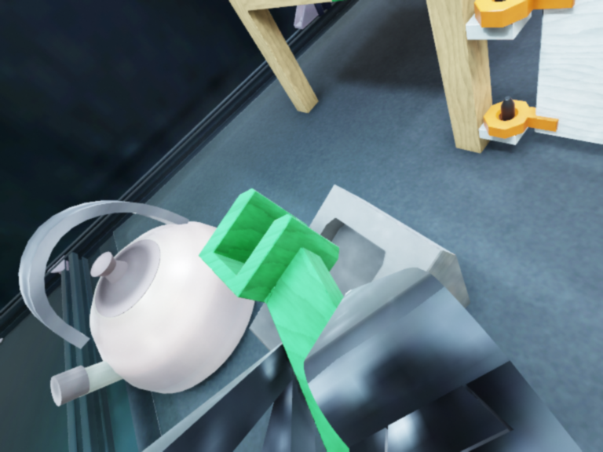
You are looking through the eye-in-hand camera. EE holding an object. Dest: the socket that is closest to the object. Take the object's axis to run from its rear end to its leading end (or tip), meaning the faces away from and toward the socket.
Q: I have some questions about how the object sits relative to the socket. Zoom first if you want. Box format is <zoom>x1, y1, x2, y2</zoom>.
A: <zoom>180, 160, 470, 450</zoom>
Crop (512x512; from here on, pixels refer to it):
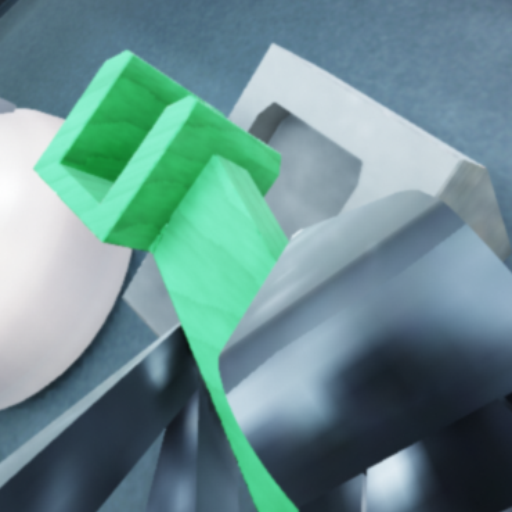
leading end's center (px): (217, 185)
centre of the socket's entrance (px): (276, 193)
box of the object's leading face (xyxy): [151, 111, 289, 266]
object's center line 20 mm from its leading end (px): (170, 164)
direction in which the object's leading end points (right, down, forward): [0.48, 0.31, 0.82]
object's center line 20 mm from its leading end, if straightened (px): (166, 182)
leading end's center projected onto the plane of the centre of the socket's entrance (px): (227, 186)
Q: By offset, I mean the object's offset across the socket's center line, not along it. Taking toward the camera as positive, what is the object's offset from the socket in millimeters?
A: -12.9 mm
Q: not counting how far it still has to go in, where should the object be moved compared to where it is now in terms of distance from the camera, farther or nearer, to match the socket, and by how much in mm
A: nearer, 12.9 mm
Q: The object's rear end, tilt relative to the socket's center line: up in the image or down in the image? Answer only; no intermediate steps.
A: up
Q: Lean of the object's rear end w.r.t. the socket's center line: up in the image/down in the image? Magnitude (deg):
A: 10° up
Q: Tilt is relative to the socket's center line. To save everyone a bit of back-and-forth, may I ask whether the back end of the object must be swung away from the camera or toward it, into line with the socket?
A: Away
